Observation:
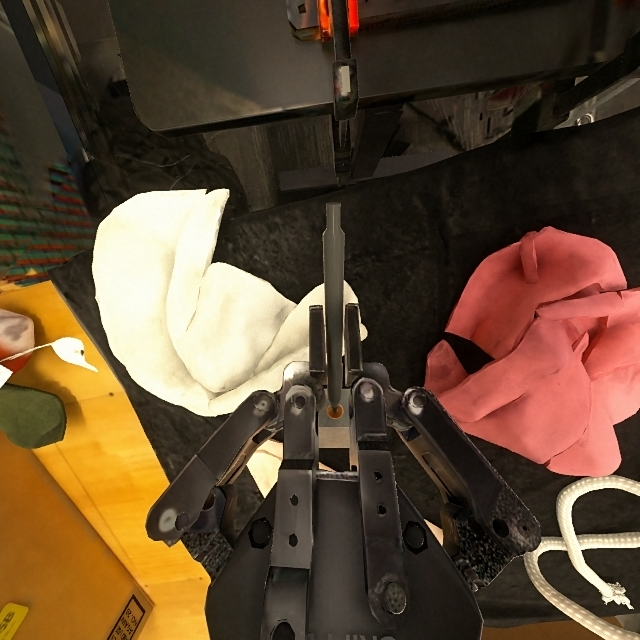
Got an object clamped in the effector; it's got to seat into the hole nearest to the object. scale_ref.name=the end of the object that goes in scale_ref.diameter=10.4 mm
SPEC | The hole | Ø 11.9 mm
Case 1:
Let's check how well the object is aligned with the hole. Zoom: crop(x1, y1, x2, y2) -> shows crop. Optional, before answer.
crop(290, 380, 390, 480)
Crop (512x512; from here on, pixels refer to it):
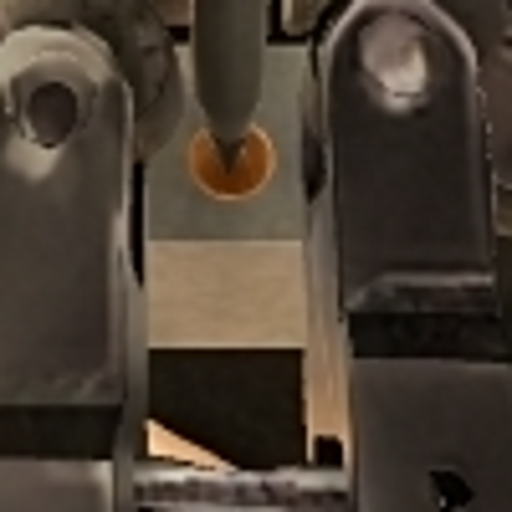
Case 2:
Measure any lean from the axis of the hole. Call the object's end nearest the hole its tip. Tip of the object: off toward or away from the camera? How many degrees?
Toward, 8°
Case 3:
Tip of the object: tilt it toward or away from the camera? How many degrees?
Away, 8°
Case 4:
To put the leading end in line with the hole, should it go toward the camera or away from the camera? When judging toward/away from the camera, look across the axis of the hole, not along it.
away
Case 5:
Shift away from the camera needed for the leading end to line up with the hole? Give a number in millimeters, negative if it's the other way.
6.7
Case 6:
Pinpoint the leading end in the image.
(228, 168)
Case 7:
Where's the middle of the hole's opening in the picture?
(231, 158)
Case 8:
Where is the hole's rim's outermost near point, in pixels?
(231, 195)
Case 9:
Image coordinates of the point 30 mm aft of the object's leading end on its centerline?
(228, 28)
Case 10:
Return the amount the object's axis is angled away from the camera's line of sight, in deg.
36°
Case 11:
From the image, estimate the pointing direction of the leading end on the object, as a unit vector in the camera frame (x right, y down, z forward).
[0.04, 0.83, 0.56]
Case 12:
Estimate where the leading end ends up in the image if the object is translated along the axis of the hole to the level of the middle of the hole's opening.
(228, 199)
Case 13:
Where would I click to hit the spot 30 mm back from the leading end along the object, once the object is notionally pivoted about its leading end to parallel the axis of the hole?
(228, 54)
